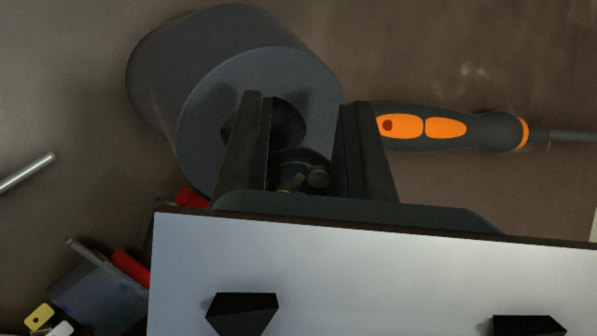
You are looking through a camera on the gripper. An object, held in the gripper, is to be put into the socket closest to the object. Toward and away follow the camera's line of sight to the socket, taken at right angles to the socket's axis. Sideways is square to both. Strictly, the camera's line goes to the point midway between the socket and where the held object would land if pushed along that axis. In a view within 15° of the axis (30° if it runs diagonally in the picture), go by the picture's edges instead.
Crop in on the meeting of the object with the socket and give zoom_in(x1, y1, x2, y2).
zoom_in(170, 60, 360, 250)
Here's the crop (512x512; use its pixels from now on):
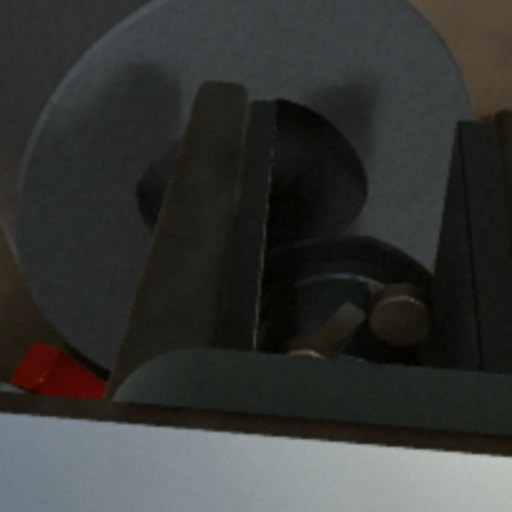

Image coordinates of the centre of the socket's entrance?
(255, 194)

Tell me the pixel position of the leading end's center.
(343, 323)

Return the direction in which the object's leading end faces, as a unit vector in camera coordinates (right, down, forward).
[0.06, -0.61, 0.79]

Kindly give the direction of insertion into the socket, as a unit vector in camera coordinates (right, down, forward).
[-0.37, -0.53, 0.76]

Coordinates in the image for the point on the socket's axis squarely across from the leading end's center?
(342, 321)

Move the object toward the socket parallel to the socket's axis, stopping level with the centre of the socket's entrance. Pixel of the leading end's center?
(257, 196)

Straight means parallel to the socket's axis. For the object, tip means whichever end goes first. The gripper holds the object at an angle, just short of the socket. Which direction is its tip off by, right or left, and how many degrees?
Right, 23.5 degrees

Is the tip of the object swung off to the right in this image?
Yes.

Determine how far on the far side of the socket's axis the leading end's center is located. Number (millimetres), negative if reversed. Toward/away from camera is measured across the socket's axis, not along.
0.3

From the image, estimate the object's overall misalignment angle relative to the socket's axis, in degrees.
25.3 degrees

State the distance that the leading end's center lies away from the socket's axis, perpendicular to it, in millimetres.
0.3 mm
